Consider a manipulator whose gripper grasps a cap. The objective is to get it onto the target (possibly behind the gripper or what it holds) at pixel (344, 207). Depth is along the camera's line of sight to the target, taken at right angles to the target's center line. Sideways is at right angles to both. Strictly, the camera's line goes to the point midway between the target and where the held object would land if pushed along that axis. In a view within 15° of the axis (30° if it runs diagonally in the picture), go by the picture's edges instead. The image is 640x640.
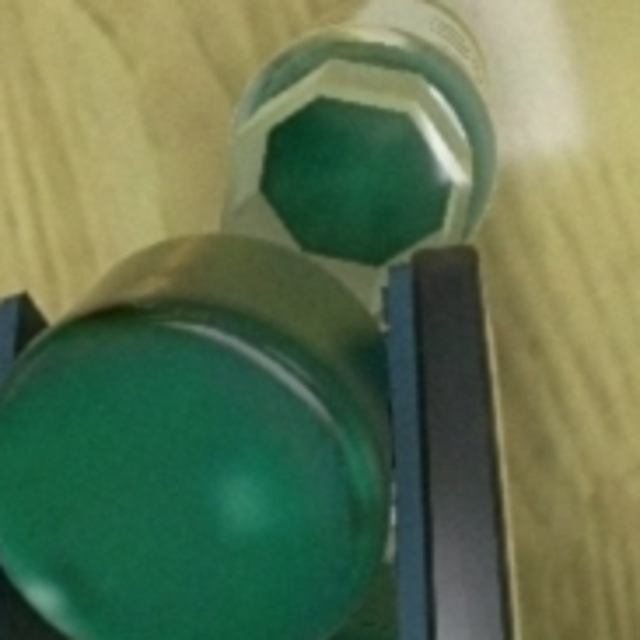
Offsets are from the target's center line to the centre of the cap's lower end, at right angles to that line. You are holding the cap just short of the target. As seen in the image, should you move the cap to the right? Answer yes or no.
Yes
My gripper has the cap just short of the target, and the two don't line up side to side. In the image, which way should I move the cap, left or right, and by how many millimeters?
Right, 3.4 mm
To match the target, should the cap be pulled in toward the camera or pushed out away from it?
Pulled in
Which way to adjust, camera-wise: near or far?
Near.
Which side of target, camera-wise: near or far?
Far.
